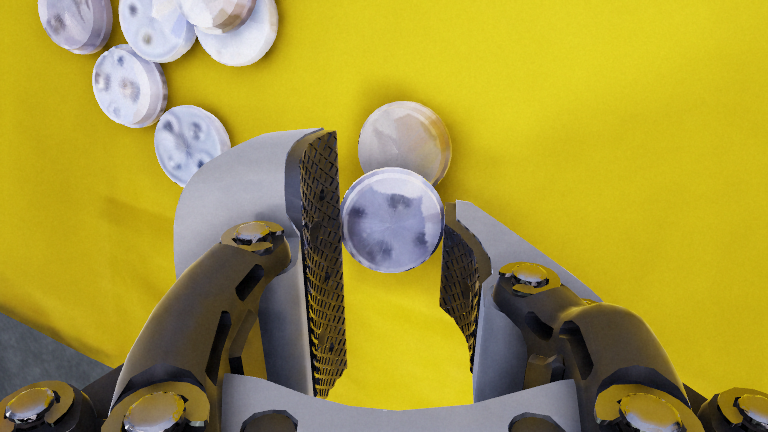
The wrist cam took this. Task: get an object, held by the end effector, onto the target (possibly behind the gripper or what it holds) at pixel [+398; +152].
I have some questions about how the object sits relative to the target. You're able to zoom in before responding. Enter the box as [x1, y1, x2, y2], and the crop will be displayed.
[230, 50, 540, 360]
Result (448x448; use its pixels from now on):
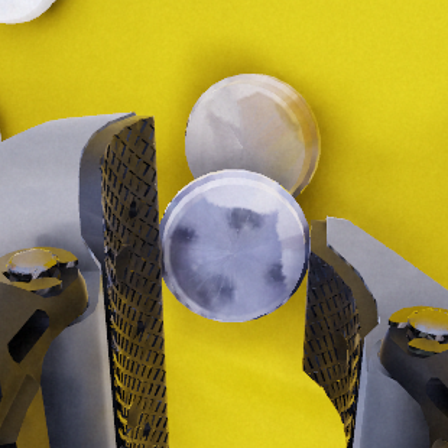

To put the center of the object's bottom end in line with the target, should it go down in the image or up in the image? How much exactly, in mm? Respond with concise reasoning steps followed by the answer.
Leading end at (233,244), target at (242,148)
Gap along the axis ≈ 13.1 mm
Pushed straight on, it lands at (256,225)
Its miss has a component of 76.5 px down in the image
Scale that way ≈ 5.34 px/mm
Offset = 76.5 / 5.34 = 14.3 mm
Final answer: 14.3 mm up

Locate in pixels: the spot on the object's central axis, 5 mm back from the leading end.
(234,251)

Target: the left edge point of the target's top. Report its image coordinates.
(183,144)
